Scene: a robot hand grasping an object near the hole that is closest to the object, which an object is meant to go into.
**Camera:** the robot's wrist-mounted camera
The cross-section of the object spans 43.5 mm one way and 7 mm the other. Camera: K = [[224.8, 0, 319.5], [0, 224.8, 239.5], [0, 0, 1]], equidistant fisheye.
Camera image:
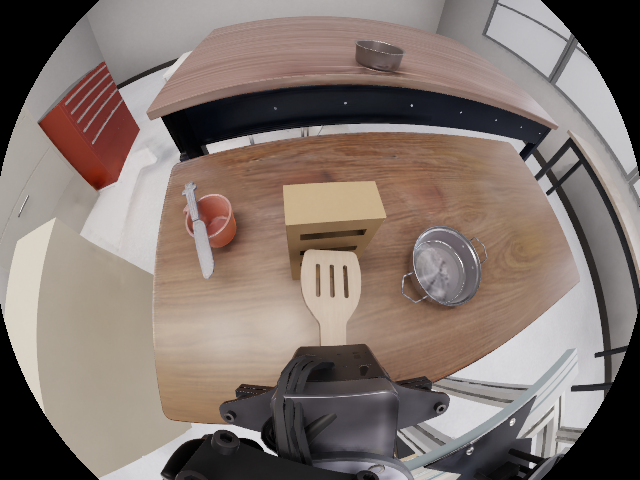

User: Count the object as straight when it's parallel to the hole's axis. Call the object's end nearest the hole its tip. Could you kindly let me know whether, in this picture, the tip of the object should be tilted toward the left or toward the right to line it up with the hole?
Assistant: The tip should be tilted toward the left.

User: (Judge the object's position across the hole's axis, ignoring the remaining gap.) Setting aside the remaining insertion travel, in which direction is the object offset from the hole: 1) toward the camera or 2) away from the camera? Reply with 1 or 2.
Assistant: 1

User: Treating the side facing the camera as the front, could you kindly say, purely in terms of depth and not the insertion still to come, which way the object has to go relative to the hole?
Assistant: Toward the back

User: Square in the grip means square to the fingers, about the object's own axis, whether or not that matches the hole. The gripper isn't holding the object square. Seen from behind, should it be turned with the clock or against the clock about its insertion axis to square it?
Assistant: It should be turned against the clock.

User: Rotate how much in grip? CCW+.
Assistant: +10°

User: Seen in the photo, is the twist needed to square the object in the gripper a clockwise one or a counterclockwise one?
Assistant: It's a counterclockwise twist.

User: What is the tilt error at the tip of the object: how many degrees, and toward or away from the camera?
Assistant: 3° away from the camera

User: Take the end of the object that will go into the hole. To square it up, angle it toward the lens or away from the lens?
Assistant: Toward the lens

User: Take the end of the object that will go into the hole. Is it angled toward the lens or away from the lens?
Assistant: Away from the lens
